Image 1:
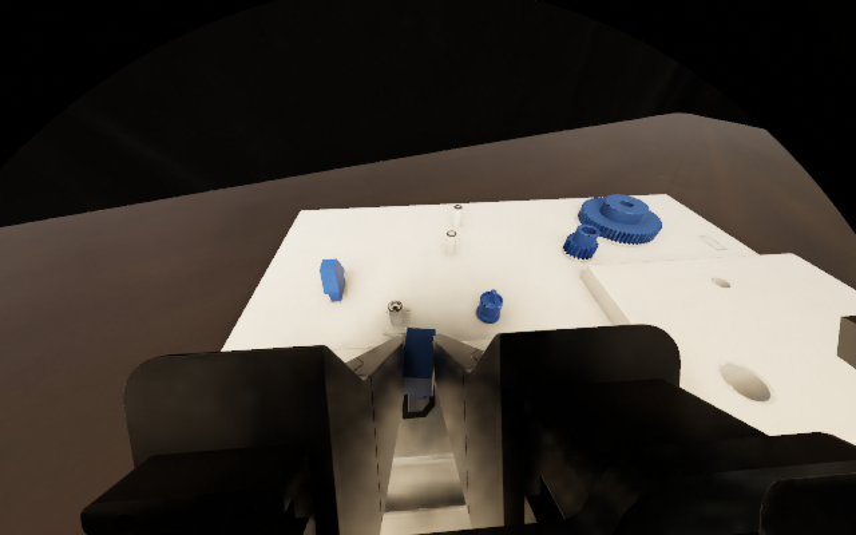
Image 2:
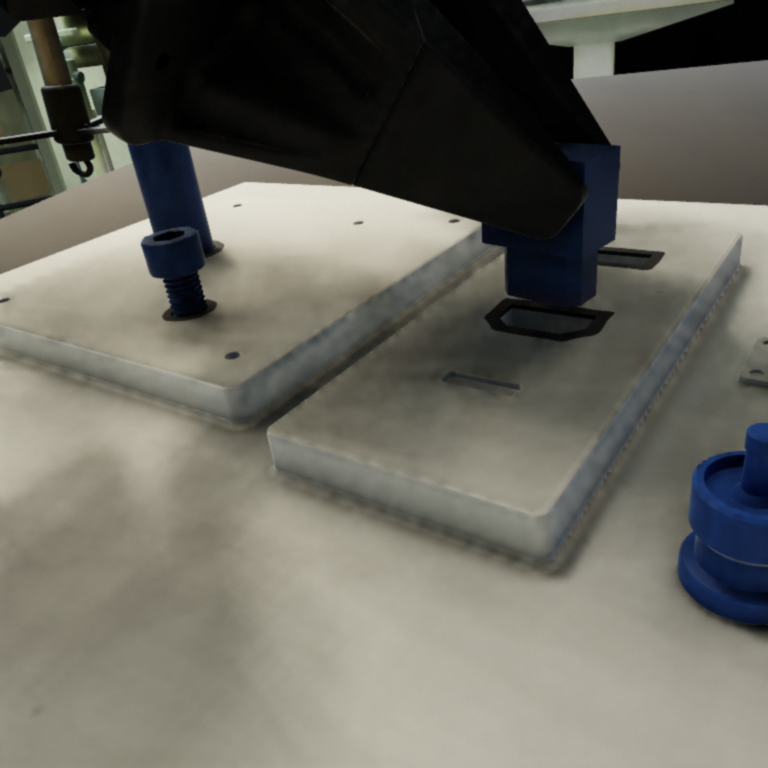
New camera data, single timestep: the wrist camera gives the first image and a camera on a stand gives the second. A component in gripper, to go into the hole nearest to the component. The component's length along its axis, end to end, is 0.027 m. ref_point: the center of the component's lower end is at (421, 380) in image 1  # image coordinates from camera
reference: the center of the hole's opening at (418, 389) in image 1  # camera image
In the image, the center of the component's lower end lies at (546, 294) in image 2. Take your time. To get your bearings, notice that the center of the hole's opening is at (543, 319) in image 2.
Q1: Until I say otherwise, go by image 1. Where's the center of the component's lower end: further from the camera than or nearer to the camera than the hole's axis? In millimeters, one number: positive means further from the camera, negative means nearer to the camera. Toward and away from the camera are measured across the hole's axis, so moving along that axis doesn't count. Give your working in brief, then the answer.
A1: Image 1: leading end at (421, 380), hole at (418, 389)
Image 2: leading end at (546, 294), hole at (543, 319)
Let g be the gap along the axis, d the offset away from image 1's camera, and s the offset to the right in image 1
s ≈ 2.0 mm
In image 1 it looks 3.6 mm out along the axis: 0.35 g + 0.94 d - 0.02 s = 3.6
In image 2 it looks 4.8 mm out along the axis: 0.91 g - 0.15 d - 0.39 s = 4.8
Solving: g = 6.4 mm, d = 1.5 mm
Answer: +1.5
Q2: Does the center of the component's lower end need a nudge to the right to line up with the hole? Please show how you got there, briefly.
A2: Leading end at (421, 380), hole at (418, 389)
Gap along the axis ≈ 6.4 mm
Pushed straight in, it lands at (421, 386)
Its miss has a component of 4.1 px to the right
Scale that way ≈ 2.1 px/mm
Offset = 4.1 / 2.1 = 2.0 mm
Answer: no
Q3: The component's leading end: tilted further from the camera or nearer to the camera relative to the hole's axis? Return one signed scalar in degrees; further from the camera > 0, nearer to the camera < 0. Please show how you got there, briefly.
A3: If it were straight, the component would be seen about 22° from end-on
It's seen about 23° from end-on
Its top leans 23 - 22 = 1° further from the camera, so its leading end points nearer to the camera
Answer: -1
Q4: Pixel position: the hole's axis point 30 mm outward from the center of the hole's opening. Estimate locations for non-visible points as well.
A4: (415, 360)
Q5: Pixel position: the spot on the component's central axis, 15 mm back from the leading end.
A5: (420, 365)
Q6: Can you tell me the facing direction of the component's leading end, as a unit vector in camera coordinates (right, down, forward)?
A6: [0.02, 0.73, 0.68]
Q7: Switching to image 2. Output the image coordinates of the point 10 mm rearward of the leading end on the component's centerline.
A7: (547, 243)
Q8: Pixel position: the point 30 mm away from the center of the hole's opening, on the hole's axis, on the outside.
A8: (540, 166)
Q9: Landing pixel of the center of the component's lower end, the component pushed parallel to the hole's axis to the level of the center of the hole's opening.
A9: (547, 324)
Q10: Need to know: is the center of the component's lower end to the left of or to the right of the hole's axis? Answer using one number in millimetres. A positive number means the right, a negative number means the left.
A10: +0.8
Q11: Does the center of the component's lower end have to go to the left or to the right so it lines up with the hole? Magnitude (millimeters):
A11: 0.8 mm left
